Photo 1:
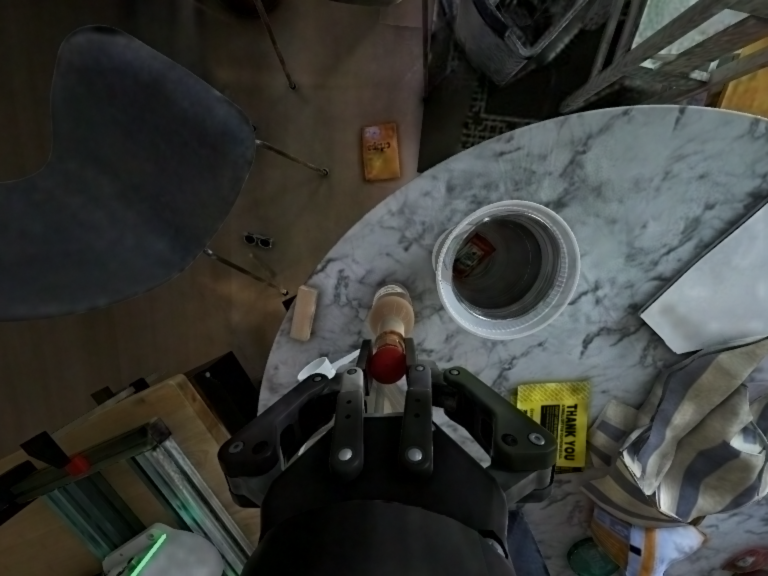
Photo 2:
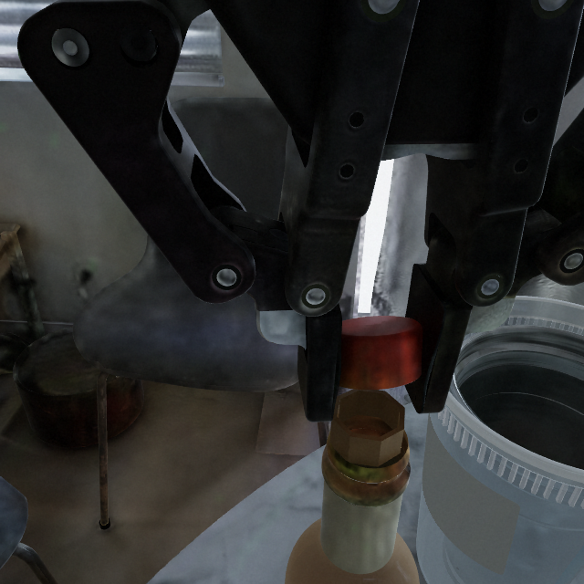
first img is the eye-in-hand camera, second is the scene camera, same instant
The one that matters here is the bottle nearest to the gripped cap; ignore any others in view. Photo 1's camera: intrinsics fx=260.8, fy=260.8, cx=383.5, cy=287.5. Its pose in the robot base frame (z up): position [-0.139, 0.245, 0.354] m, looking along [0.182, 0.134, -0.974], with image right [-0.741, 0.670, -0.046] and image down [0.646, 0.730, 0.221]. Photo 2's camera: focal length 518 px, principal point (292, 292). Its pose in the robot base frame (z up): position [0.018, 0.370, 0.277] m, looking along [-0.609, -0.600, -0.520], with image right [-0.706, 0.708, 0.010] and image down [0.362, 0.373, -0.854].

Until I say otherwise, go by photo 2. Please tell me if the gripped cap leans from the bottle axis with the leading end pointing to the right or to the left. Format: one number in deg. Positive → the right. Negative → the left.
+8.6

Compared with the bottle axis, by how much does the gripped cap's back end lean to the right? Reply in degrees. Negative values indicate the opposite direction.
-8.6

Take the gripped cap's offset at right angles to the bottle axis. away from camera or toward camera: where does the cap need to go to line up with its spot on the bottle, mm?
toward camera, 1.1 mm

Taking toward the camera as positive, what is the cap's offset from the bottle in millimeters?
-1.1 mm

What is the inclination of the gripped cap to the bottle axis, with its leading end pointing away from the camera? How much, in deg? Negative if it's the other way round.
-20.6

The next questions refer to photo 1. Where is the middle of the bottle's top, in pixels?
(388, 356)

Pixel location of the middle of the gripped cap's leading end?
(388, 363)

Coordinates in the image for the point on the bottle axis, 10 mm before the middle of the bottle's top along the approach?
(388, 362)

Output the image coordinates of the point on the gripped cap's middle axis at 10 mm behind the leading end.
(387, 365)

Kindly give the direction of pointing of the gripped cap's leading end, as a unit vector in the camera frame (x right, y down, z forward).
[0.10, 0.16, 0.98]

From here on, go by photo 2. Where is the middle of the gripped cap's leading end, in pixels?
(374, 373)

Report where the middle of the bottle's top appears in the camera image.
(368, 412)

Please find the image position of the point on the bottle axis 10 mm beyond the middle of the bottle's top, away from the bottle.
(371, 385)

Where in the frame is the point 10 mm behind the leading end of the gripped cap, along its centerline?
(372, 337)

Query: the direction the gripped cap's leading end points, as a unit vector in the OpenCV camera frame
[0.06, 0.98, 0.16]

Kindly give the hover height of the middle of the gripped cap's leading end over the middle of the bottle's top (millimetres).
13.1

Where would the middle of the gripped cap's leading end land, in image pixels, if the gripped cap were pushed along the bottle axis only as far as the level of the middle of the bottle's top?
(370, 409)

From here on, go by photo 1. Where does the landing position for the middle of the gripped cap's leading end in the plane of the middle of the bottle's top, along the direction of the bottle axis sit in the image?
(389, 354)

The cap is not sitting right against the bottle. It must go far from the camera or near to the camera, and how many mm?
Far from the camera, by 1.0 mm.

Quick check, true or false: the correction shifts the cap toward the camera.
False

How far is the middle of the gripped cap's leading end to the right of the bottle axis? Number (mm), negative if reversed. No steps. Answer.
+0.6
